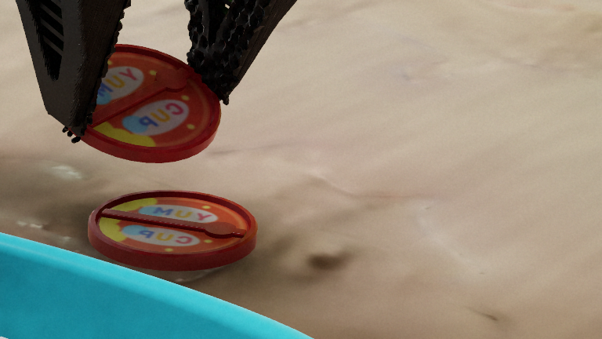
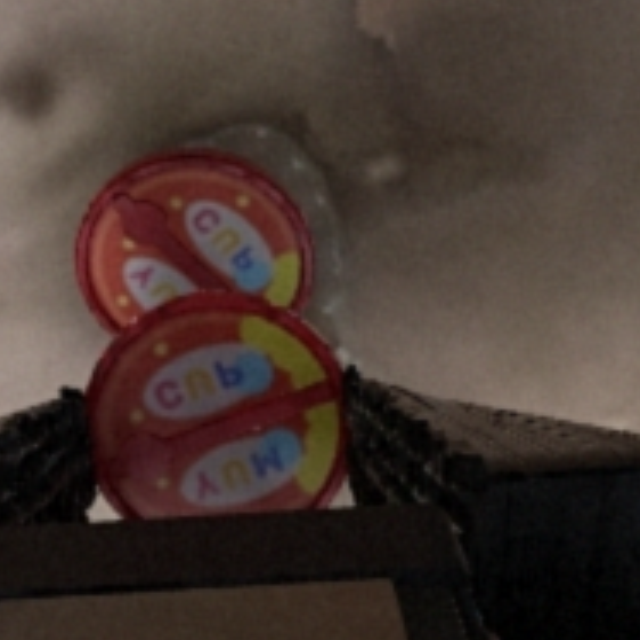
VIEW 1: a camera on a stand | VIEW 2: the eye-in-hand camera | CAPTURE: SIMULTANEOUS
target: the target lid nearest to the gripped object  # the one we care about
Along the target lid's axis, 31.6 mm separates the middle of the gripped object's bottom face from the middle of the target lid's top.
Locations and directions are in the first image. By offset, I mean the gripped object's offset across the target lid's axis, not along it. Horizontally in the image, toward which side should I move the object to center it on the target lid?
The right.
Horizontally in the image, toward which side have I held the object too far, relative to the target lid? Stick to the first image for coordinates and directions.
The left.
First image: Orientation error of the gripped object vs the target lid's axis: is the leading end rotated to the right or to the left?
Left
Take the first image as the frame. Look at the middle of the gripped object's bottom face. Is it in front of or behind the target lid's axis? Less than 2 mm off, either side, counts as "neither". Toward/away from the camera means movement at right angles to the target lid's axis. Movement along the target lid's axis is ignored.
Behind
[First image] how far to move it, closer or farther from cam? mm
closer, 10.2 mm
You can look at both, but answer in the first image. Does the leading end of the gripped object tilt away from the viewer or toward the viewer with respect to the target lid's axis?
Away
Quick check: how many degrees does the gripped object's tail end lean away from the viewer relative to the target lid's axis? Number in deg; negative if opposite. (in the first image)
-18.3
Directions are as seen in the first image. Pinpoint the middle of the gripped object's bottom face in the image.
(135, 106)
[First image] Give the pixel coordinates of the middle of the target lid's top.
(173, 220)
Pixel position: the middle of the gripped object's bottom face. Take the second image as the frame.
(219, 424)
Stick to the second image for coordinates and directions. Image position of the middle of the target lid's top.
(195, 271)
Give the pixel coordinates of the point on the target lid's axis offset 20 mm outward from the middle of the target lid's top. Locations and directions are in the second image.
(190, 322)
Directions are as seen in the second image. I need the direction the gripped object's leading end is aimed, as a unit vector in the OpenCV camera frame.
[0.00, -0.22, 0.98]
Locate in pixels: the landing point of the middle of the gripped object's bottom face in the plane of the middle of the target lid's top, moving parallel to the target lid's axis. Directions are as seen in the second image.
(222, 332)
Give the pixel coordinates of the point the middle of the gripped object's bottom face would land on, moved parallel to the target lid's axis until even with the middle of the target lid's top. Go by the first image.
(132, 206)
